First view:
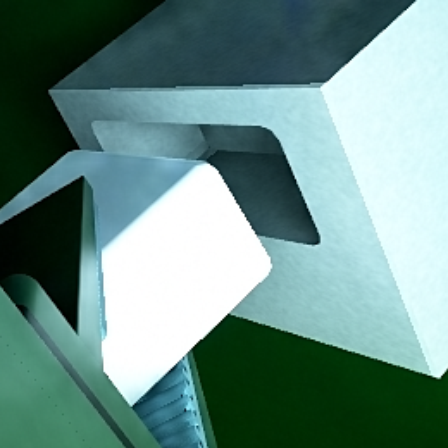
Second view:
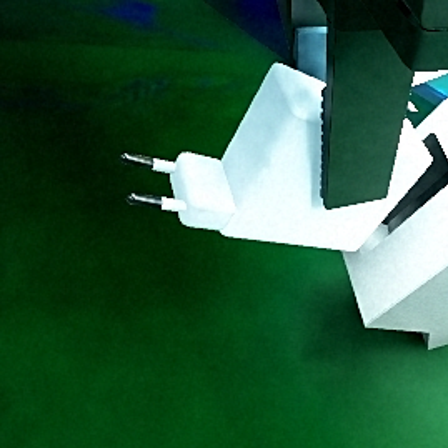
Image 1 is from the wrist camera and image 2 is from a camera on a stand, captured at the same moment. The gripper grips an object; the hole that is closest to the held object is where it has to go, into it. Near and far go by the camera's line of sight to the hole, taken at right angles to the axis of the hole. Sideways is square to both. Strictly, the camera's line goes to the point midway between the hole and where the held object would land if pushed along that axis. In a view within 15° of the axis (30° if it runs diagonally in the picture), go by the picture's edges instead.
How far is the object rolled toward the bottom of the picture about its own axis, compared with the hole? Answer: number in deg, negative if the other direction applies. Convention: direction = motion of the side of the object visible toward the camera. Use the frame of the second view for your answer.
-5
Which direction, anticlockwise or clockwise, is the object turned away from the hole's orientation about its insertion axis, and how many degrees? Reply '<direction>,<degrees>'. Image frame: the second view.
anticlockwise,5
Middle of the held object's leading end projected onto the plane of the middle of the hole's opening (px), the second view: (395, 194)
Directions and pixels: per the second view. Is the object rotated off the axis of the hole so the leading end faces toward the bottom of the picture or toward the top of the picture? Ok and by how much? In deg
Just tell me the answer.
6° up
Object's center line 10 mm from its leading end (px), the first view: (131, 228)
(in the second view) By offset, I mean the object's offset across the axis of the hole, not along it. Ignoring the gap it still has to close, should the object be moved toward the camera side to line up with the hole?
Yes
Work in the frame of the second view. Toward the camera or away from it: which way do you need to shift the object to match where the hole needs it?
Toward
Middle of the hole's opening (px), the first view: (193, 177)
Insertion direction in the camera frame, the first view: [0.71, -0.62, 0.35]
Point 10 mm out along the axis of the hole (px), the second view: (380, 189)
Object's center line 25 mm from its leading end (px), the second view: (336, 176)
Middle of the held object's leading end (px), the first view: (165, 198)
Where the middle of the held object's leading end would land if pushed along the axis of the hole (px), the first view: (192, 174)
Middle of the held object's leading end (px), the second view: (382, 189)
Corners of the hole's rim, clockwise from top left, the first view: (87, 120), (273, 126), (325, 248), (137, 213)
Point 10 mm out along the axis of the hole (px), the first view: (162, 205)
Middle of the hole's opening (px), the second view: (396, 196)
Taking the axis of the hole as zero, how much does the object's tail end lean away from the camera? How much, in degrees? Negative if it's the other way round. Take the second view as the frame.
1
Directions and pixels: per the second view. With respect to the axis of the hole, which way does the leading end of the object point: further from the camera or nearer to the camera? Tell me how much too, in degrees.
1° nearer
